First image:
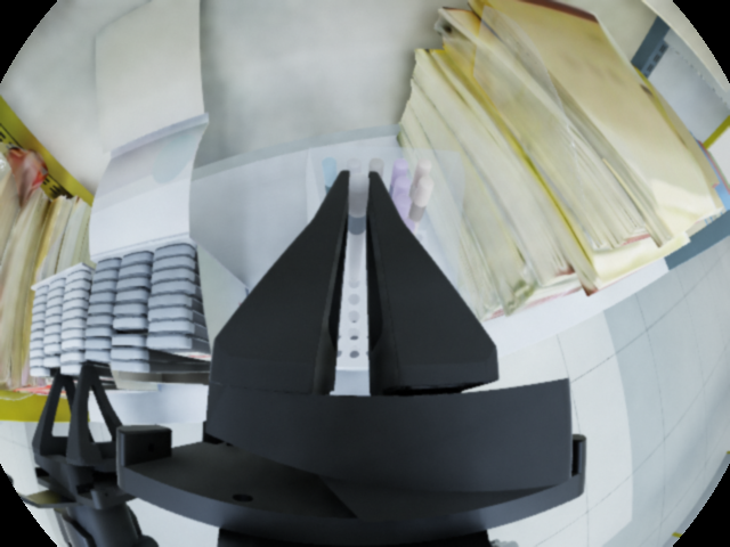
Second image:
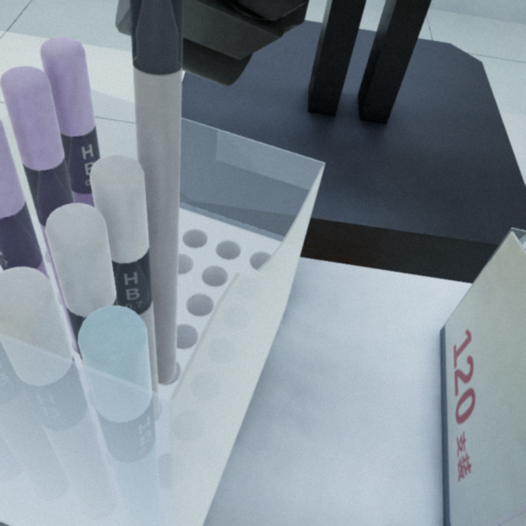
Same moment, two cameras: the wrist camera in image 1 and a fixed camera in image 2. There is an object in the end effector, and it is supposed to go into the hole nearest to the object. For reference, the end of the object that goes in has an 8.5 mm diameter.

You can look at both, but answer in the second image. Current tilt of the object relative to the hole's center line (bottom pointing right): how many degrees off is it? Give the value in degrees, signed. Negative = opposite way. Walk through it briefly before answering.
Bottom at (161, 373)
50 mm back along its center line: (160, 257)
If it were straight, that would be at (157, 273)
The difference has a component of 3.7 px right
At about 4.28 px/mm, that's 3.7 / 4.28 = 0.9 mm
Its top leans asin(0.9 / 50) = 1° that way, so its bottom points left
Answer: -1
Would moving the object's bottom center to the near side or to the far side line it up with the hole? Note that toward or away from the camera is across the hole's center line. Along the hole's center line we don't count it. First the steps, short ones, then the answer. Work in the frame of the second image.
The second image: bottom at (161, 373), hole at (165, 370)
The first image: bottom at (353, 277), hole at (354, 282)
Let g be the gap along the axis, d the offset away from the second image's camera, and s the offset to the right in the second image
s ≈ -1.2 mm
In the second image it looks -0.8 mm out along the axis: 0.47 g + 0.88 d + 0.01 s = -0.8
In the first image it looks 3.8 mm out along the axis: 0.32 g - 0.87 d - 0.38 s = 3.8
Solving: g = 3.3 mm, d = -2.6 mm
Answer: Far side
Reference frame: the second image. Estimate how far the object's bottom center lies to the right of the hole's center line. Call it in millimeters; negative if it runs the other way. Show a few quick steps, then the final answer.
Bottom at (161, 373), hole at (165, 370)
Gap along the axis ≈ 3.3 mm
Pushed straight in, it lands at (162, 378)
Its miss has a component of 3.9 px left
Scale that way ≈ 3.26 px/mm
Offset = 3.9 / 3.26 = 1.2 mm
Answer: -1.2
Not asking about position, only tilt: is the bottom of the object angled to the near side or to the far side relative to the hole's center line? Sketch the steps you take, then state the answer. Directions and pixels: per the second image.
If it were straight, the object would be seen about 28° from end-on
It's seen about 33° from end-on
Its top leans 33 - 28 = 5° to the far side, so its bottom points to the near side
Answer: Near side
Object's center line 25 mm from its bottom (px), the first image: (354, 269)
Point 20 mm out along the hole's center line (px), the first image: (353, 273)
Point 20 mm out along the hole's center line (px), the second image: (164, 337)
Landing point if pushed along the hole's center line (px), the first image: (353, 279)
